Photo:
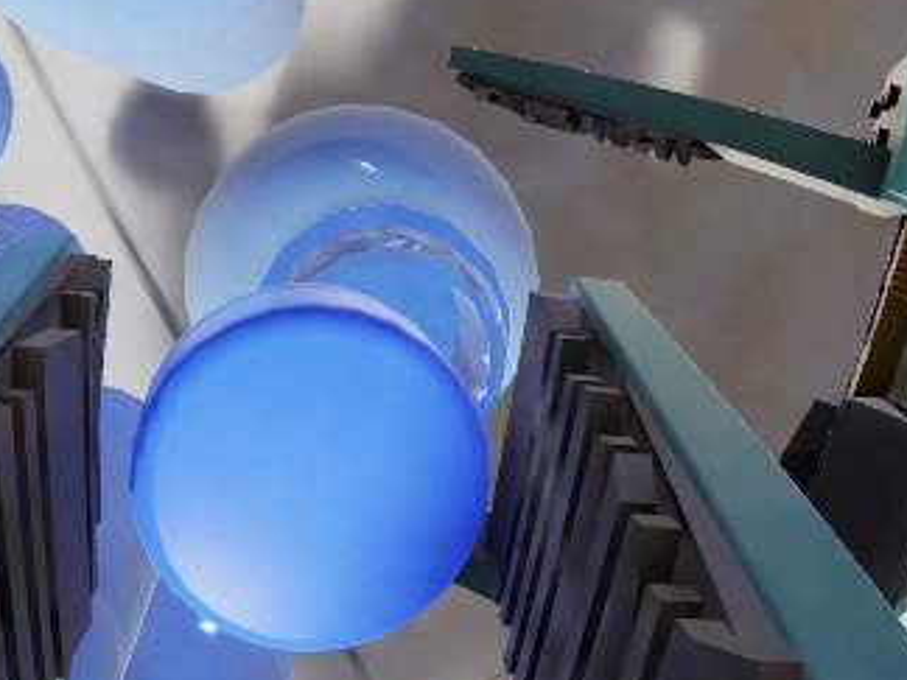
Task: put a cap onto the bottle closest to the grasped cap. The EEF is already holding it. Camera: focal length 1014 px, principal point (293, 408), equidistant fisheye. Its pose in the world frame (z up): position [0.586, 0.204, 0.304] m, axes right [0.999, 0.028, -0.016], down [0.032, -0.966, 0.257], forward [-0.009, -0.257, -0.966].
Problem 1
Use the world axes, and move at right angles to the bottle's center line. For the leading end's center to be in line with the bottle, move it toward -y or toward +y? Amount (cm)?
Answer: +y, 0.42 cm

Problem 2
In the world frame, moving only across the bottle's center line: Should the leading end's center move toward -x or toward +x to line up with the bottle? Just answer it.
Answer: +x

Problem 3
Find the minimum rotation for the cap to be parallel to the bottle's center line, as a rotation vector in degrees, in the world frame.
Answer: [3, -4, 0]

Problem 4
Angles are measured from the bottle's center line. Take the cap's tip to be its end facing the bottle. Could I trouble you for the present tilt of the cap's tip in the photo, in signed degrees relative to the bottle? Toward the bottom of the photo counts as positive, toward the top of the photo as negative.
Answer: +2.7°

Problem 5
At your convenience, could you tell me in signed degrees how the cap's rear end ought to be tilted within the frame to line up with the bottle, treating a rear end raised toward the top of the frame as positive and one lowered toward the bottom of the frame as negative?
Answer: -2.7°

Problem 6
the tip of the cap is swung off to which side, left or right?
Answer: left

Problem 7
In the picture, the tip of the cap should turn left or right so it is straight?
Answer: right

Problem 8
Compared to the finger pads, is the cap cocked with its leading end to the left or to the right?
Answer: left

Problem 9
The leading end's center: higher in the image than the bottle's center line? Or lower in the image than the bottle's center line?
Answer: lower

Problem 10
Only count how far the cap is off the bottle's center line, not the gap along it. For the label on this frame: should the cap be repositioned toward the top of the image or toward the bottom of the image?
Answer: Top

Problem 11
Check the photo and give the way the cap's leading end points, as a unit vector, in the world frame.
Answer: [-0.07, -0.05, -1.00]
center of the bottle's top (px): (392, 363)
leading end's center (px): (303, 447)
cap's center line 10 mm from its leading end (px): (310, 478)
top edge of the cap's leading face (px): (302, 282)
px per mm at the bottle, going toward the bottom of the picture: 9.4
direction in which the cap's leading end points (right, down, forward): [-0.05, -0.21, 0.98]
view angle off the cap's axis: 14.8°
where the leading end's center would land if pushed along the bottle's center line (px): (304, 399)
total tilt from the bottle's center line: 4.7°
